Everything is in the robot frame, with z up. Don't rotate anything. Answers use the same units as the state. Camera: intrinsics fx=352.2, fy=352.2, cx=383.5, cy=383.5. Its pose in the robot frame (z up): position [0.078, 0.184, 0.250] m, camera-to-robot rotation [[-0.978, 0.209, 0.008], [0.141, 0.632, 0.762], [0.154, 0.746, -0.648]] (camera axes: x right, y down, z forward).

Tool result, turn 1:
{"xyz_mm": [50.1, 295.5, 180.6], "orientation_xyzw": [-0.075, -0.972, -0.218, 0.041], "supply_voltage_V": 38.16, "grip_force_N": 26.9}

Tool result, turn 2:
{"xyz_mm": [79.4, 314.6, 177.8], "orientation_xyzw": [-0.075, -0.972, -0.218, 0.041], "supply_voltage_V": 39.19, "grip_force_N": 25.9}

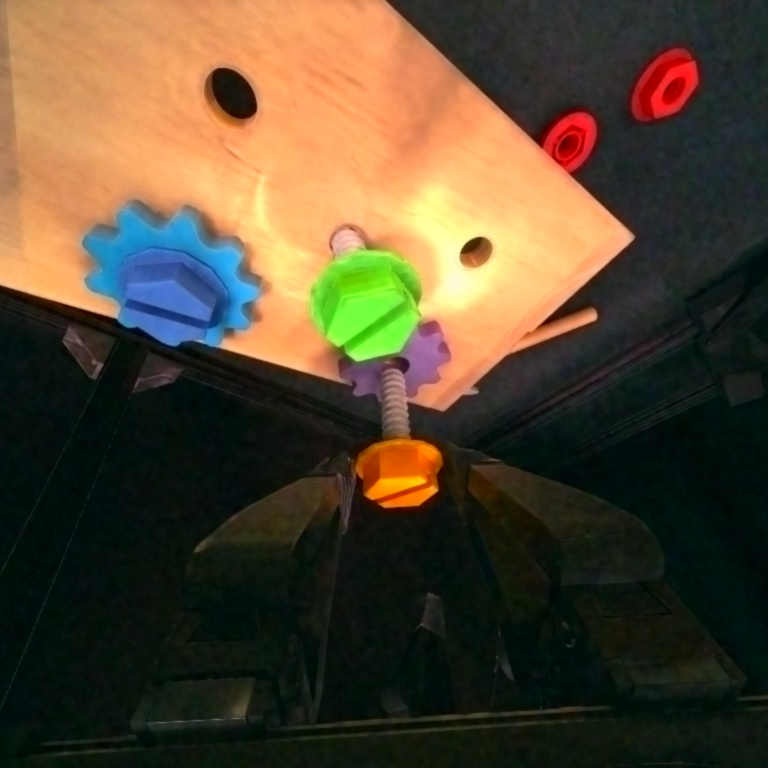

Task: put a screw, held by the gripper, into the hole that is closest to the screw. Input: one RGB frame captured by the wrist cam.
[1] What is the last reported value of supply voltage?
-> 39.19 V
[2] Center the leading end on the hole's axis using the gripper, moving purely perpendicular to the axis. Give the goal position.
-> [76.4, 311.6, 177.8]
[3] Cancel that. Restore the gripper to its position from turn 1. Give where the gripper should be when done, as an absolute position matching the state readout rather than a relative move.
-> [50.1, 295.5, 180.6]
